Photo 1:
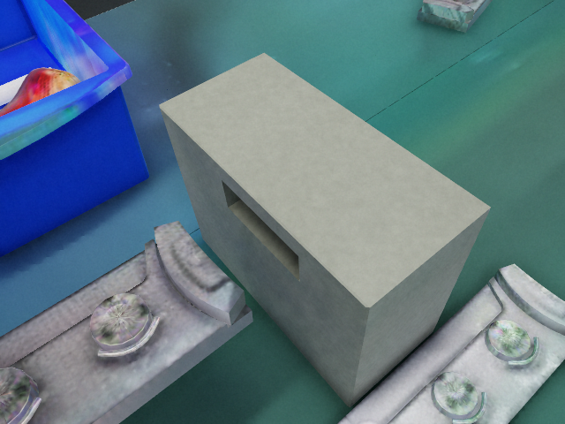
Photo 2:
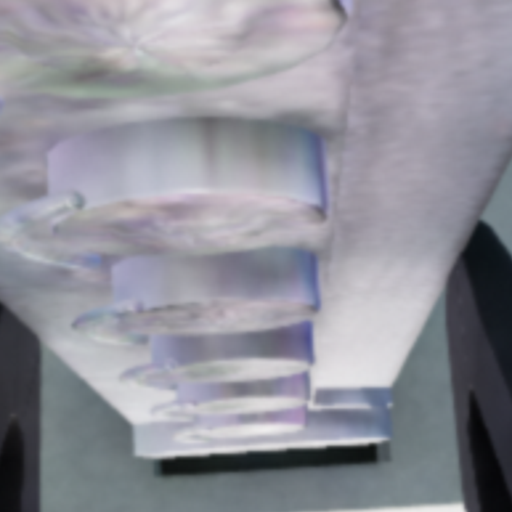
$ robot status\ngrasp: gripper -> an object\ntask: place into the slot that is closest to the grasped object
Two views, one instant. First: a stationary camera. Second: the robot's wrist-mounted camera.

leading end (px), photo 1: (212, 266)
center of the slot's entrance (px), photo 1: (259, 229)
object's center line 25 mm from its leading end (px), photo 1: (139, 315)
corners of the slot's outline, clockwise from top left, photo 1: (221, 179), (298, 256), (299, 281), (227, 207)
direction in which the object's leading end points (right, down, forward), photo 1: [0.76, -0.50, 0.42]
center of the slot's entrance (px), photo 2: (270, 426)
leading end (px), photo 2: (262, 406)
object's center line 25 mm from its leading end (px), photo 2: (258, 387)
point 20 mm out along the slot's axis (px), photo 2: (273, 406)
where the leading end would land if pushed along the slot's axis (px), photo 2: (260, 425)
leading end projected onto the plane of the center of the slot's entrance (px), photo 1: (262, 232)

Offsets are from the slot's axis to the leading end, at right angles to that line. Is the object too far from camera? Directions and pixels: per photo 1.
No

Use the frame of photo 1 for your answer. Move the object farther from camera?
Yes

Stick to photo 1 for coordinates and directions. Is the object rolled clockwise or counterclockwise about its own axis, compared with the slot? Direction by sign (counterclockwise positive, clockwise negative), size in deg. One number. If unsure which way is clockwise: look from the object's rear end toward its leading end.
0

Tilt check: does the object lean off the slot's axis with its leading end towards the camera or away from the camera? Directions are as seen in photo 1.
away

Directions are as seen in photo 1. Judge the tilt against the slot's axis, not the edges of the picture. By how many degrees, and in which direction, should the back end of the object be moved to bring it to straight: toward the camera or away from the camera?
4°, away from the camera

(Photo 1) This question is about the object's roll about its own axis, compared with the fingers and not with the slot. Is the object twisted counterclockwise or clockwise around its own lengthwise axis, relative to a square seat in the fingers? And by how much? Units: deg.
0°

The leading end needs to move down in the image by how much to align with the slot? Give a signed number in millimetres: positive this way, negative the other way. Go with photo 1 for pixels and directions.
-1.6

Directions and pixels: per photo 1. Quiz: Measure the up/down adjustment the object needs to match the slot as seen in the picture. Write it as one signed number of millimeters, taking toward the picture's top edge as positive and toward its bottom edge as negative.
+1.6 mm

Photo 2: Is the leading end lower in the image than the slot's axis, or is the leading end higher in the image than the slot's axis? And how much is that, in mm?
0.1 mm higher

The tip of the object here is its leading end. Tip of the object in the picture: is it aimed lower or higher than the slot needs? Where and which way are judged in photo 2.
higher
